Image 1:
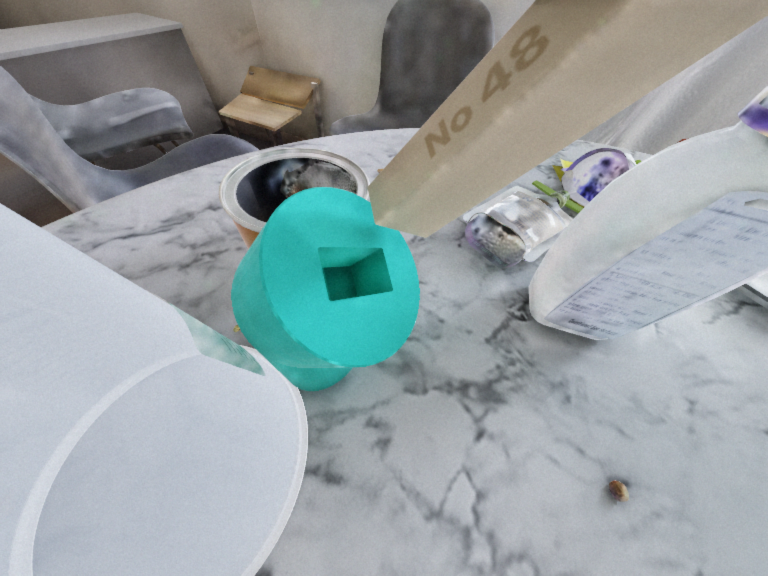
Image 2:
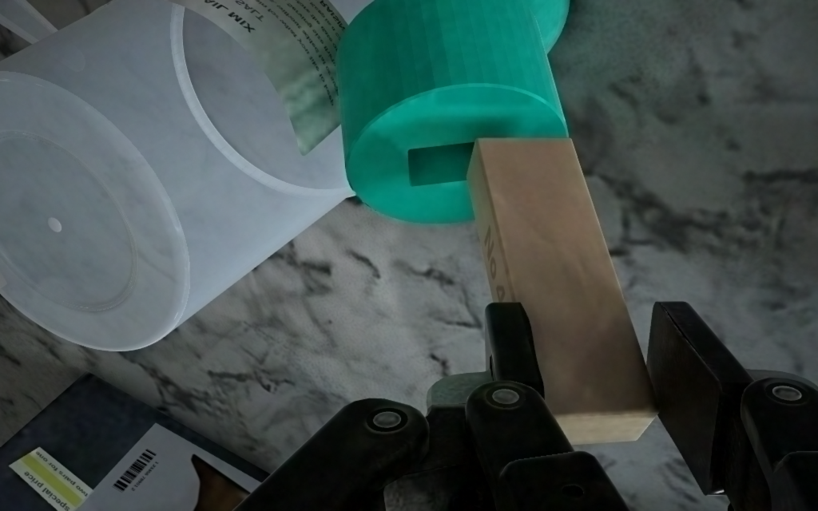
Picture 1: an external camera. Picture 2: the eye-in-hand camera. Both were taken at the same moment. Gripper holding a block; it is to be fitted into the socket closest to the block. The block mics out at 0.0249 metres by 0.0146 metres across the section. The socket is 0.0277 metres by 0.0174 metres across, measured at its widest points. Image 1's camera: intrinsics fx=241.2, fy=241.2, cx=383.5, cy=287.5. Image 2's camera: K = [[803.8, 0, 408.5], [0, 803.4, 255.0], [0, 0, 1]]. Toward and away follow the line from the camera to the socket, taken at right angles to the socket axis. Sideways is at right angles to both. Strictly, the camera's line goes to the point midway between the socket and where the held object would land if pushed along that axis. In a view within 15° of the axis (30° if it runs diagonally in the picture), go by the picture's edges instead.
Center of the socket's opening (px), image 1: (359, 271)
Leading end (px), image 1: (398, 214)
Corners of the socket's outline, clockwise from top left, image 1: (317, 247), (382, 247), (393, 291), (329, 301)
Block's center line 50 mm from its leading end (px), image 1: (558, 80)
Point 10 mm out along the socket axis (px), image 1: (377, 261)
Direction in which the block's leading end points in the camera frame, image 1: [-0.62, 0.34, 0.71]
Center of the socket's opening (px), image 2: (457, 163)
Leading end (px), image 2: (517, 156)
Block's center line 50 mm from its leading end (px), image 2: (562, 322)
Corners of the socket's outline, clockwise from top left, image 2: (407, 149), (509, 138), (504, 175), (409, 186)
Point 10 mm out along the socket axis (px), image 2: (463, 192)
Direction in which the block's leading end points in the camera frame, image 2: [-0.12, -0.80, 0.59]
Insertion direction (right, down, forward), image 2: [-0.12, -0.85, 0.51]
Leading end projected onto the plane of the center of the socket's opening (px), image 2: (509, 119)
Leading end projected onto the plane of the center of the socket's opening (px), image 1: (376, 229)

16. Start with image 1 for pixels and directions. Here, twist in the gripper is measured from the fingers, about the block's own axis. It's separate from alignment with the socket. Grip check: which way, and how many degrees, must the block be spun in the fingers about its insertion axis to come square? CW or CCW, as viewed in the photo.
CCW 7°

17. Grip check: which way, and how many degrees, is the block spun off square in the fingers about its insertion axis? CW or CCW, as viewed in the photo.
CW 7°

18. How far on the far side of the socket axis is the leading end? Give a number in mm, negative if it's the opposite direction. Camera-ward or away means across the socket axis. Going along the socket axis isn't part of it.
19

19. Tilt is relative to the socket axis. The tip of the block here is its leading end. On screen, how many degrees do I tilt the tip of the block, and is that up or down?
5°, up

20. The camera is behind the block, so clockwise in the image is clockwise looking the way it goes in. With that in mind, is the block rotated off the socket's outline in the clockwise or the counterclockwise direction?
It's rotated off in the clockwise direction.
